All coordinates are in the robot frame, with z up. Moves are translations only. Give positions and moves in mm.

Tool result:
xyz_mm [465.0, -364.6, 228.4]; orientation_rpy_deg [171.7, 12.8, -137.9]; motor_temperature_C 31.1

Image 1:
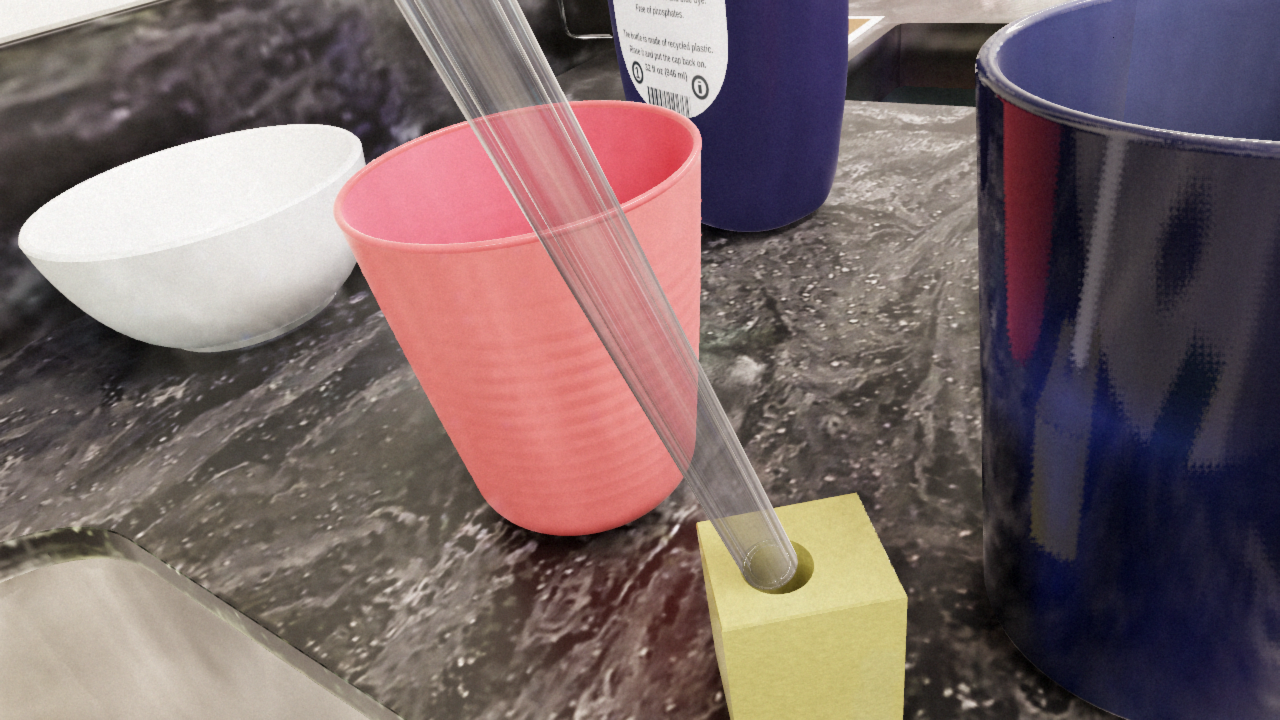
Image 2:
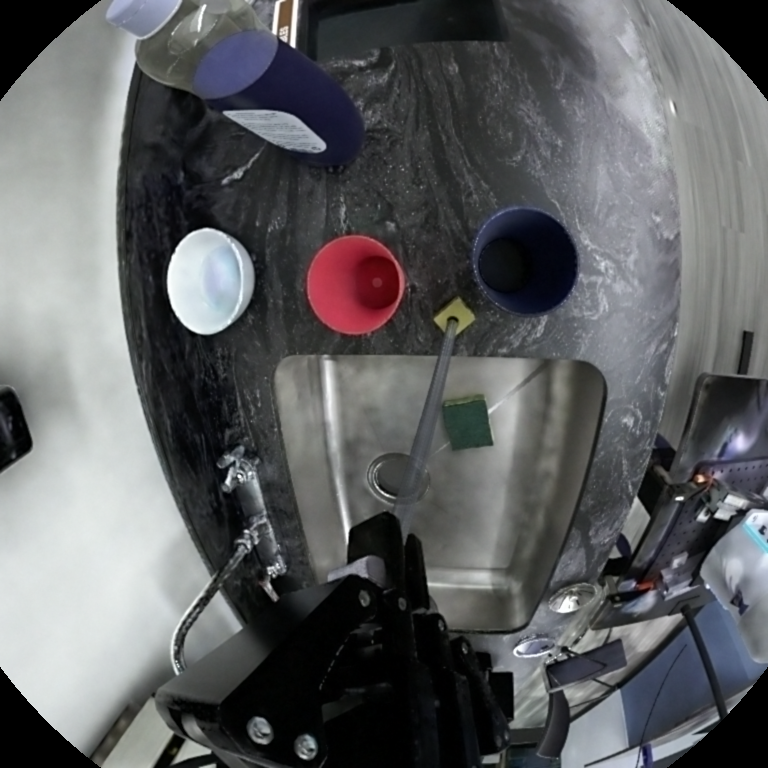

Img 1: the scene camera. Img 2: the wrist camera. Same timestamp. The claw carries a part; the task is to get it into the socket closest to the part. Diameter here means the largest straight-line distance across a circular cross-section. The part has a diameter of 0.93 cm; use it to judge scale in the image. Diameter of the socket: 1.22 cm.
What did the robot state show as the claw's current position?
[465.0, -364.6, 228.4]
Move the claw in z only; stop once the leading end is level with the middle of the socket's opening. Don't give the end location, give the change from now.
[0.0, 0.0, -1.5]
